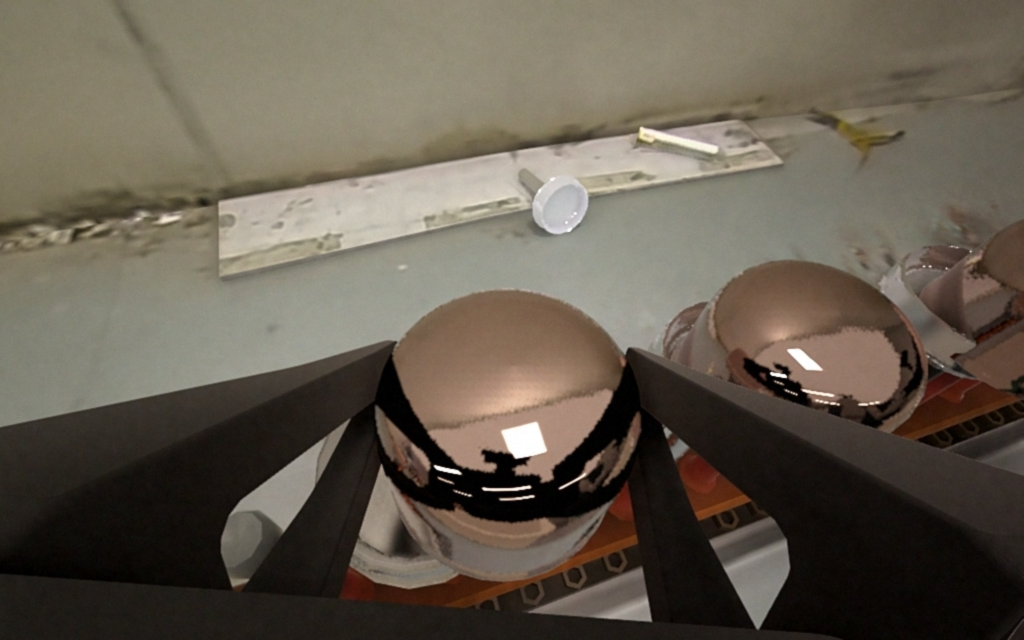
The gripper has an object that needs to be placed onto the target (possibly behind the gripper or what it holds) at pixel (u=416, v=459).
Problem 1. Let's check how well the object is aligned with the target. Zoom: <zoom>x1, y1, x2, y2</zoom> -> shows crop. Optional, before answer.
<zoom>250, 90, 800, 640</zoom>
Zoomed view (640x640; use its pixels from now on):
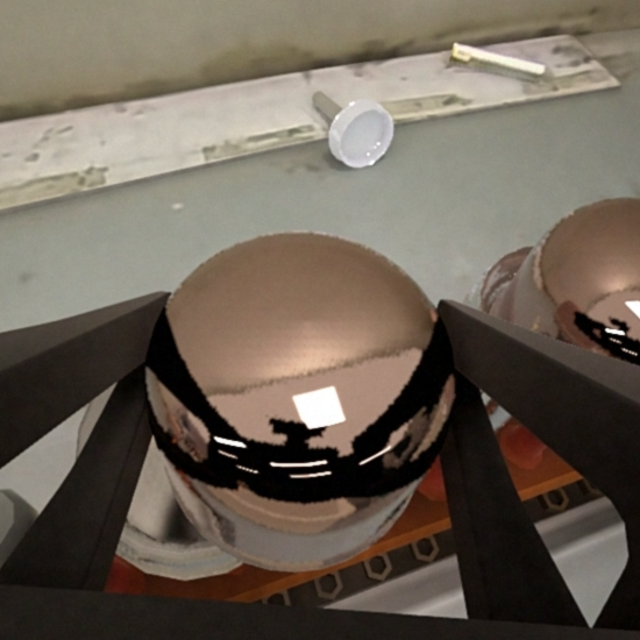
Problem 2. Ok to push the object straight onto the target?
No. Move the object 21.7 mm left and 4.3 mm farther from the camera. Then push it straight on.
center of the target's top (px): (194, 430)
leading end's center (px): (294, 425)
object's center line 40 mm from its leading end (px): (305, 331)
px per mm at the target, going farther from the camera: 4.4
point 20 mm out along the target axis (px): (181, 394)
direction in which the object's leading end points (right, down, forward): [-0.06, 0.61, 0.79]
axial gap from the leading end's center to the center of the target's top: 4.4 mm
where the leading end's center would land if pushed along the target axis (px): (293, 432)
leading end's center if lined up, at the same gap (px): (191, 423)
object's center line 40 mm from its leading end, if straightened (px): (302, 335)
